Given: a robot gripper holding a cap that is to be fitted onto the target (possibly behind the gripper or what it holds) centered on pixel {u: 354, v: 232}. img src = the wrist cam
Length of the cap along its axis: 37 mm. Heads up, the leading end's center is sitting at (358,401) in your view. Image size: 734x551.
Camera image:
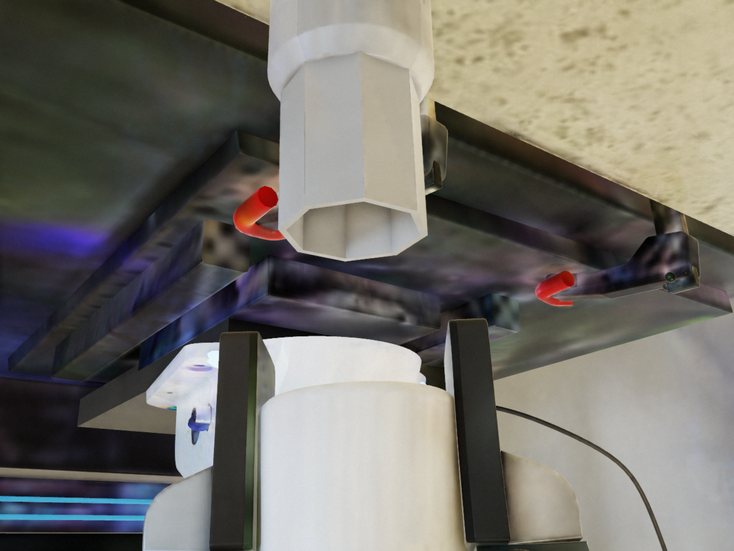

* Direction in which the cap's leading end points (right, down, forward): [-0.05, -0.92, 0.38]

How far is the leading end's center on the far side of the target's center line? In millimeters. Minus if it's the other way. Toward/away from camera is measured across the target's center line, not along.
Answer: -3.9

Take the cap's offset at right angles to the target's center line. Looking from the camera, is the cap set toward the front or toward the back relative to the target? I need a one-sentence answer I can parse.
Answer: It is set toward the front.

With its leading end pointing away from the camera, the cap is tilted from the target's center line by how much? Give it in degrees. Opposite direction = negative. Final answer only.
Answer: 1.2

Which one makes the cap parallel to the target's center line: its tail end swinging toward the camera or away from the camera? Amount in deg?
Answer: Away, 1.2°

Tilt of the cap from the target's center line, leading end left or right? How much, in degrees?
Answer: Left, 1.1°
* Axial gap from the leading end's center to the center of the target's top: 35.0 mm
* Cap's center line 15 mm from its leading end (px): (362,488)
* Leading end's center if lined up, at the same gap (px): (358,406)
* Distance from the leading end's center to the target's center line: 3.9 mm
